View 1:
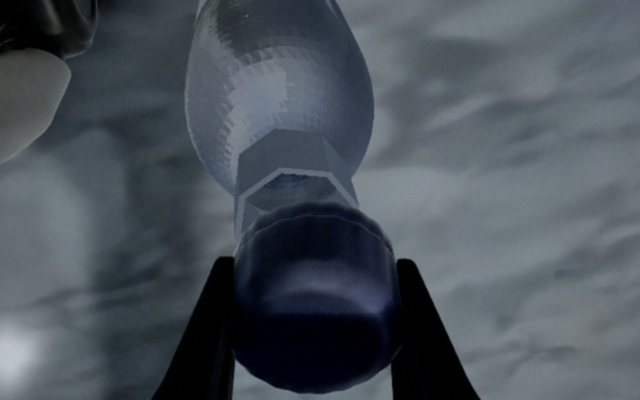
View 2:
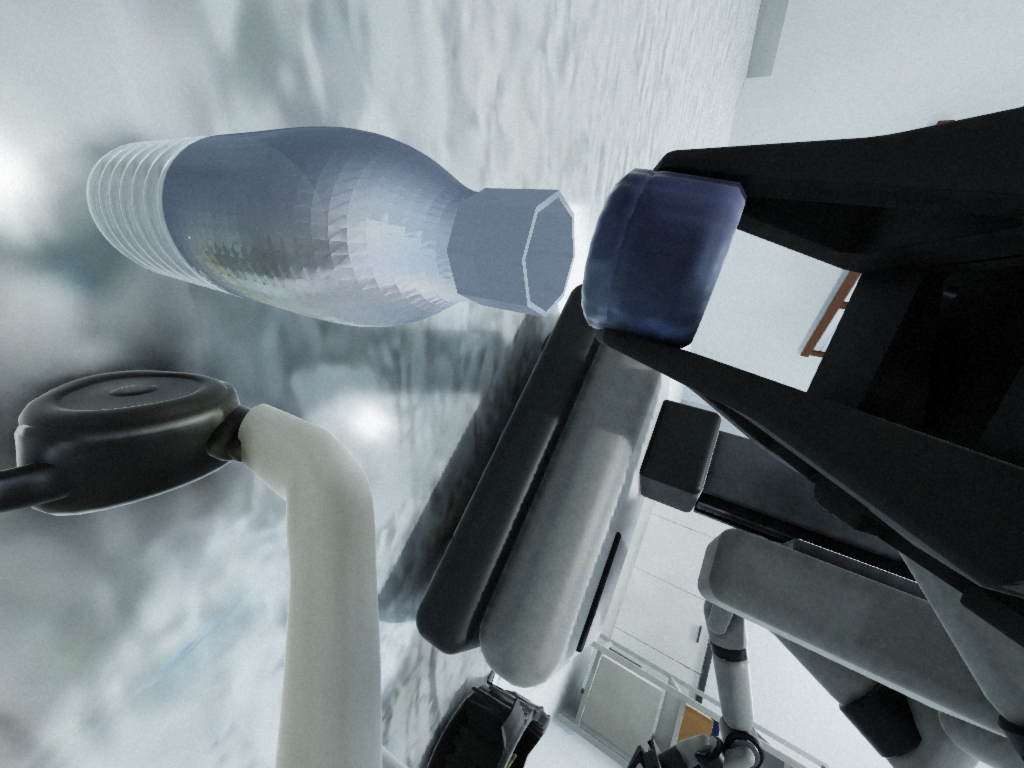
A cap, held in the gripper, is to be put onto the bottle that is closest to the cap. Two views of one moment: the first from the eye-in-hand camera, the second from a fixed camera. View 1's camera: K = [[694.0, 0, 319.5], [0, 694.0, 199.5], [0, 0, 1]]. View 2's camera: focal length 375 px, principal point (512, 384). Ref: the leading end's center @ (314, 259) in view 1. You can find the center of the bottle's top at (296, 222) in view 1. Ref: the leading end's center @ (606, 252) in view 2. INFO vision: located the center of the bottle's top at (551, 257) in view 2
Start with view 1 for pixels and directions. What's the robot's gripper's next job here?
Swing the cap's rear end 5° to the right and 5° toward the viewer, pivoting on its leading end. Shift the cap 2.6 mm to the left and 2.1 mm toward the viewer. Then slide it straight on.
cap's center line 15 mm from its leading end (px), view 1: (315, 309)
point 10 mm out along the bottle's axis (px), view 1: (300, 246)
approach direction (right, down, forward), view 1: [-0.10, -0.50, 0.86]
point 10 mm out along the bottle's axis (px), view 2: (590, 262)
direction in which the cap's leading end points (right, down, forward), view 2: [-0.88, -0.33, 0.35]
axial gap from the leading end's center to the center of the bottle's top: 12.5 mm
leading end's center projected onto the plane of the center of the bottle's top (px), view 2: (557, 247)
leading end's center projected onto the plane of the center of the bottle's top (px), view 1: (308, 228)
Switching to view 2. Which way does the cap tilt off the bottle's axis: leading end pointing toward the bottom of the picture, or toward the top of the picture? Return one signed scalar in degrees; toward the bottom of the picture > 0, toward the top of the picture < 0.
-6
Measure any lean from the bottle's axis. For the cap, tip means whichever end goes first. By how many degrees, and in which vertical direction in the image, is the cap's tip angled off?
6° up
